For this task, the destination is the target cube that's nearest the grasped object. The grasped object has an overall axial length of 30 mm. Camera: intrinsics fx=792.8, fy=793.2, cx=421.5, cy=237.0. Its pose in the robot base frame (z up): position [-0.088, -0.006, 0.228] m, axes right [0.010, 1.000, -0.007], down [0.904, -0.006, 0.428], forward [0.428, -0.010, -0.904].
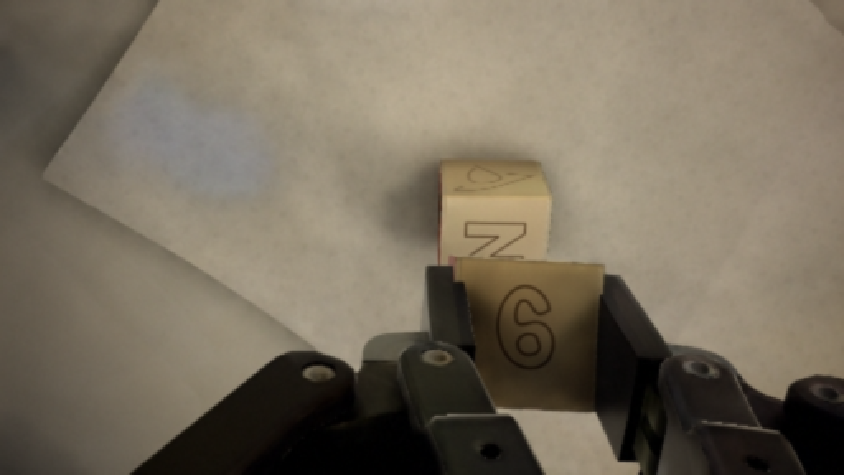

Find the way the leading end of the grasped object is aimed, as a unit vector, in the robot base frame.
[0.44, -0.02, -0.90]
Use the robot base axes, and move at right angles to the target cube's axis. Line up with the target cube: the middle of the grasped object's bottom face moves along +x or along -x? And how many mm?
-x, 2.3 mm
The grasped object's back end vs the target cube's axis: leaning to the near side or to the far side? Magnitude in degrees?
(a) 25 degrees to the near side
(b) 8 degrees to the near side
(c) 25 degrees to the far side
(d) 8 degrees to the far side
a
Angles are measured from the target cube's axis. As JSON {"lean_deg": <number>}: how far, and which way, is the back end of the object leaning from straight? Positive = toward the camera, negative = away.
{"lean_deg": 25}
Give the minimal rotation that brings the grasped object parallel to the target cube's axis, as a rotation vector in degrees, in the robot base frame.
[1, 26, 0]
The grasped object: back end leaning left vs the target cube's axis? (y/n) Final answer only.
no
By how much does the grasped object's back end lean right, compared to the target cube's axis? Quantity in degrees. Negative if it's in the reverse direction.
6
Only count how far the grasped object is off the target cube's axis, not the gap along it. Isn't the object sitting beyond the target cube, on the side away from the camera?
Yes
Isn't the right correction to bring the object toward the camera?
Yes
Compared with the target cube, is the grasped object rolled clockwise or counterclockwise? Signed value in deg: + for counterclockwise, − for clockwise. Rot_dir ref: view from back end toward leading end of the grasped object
-2
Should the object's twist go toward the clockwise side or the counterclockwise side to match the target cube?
counterclockwise
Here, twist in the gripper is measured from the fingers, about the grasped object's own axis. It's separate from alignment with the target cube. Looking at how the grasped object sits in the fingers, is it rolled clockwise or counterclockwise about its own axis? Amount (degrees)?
0 degrees
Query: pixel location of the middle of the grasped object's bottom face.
(508, 321)
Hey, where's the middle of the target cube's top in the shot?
(494, 246)
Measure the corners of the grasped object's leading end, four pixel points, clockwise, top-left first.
(448, 254), (574, 261), (567, 387), (442, 381)
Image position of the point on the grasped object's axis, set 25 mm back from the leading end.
(523, 332)
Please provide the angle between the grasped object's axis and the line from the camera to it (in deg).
9 degrees
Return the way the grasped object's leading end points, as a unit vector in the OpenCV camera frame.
[-0.01, 0.01, 1.00]
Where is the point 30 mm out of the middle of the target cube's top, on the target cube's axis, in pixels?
(503, 301)
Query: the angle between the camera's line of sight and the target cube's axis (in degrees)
26 degrees
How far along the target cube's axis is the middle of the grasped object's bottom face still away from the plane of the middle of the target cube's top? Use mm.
35.2 mm
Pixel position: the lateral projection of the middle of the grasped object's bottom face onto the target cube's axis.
(505, 312)
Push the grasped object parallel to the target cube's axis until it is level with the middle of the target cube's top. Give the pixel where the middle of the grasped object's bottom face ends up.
(496, 254)
